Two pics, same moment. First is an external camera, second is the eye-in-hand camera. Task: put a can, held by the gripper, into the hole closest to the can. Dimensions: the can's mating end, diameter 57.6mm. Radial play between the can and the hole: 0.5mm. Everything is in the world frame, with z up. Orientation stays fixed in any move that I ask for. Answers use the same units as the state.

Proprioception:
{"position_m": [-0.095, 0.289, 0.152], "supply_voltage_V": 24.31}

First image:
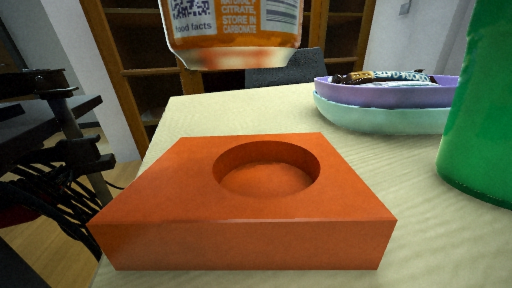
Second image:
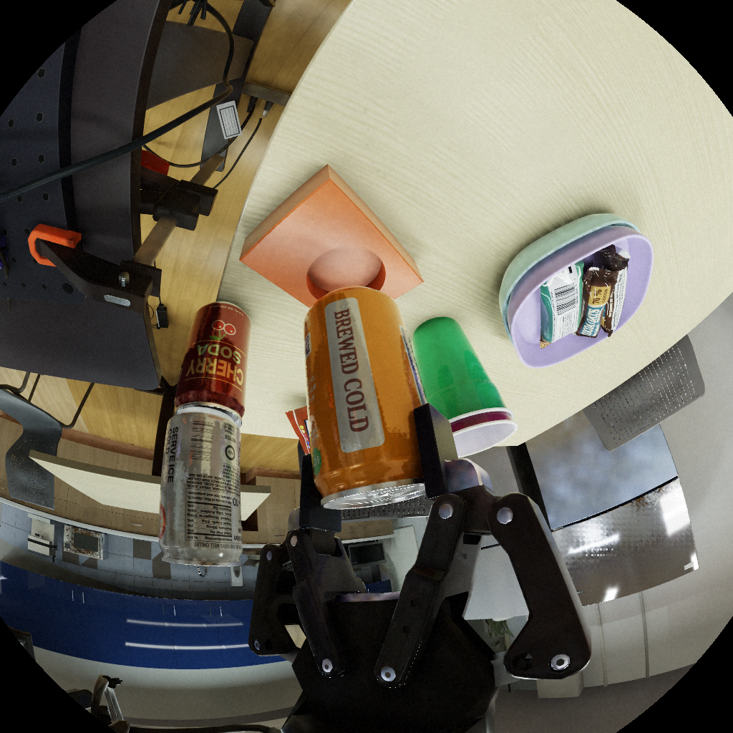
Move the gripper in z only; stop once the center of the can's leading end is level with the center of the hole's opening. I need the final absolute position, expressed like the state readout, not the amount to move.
[-0.095, 0.289, 0.103]
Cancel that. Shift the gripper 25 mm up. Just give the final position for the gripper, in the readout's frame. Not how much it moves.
[-0.095, 0.289, 0.177]
